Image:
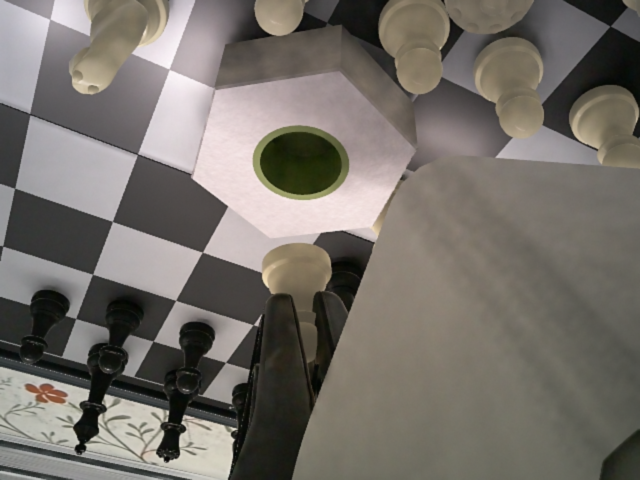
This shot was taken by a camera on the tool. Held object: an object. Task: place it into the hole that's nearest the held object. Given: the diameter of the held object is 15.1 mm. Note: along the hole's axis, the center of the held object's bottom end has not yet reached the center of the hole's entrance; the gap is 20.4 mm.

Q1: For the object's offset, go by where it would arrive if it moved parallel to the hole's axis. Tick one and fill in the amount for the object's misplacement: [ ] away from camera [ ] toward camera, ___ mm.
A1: Away from camera, 10.7 mm
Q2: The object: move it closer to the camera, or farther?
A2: Closer
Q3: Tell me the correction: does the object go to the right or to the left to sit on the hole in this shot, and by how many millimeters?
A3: To the left, 0.8 millimeters
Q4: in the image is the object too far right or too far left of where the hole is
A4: too far right
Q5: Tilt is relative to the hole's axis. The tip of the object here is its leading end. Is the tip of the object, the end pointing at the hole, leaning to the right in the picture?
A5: No
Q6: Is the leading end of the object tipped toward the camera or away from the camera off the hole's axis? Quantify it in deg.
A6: Toward, 6 deg
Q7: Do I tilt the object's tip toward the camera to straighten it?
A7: No.
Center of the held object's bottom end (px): [296, 262]
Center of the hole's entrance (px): [300, 164]
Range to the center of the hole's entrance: 15.4 cm
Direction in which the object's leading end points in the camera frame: [-0.08, -0.80, 0.60]
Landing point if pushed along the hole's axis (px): [301, 199]
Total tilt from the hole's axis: 9 deg
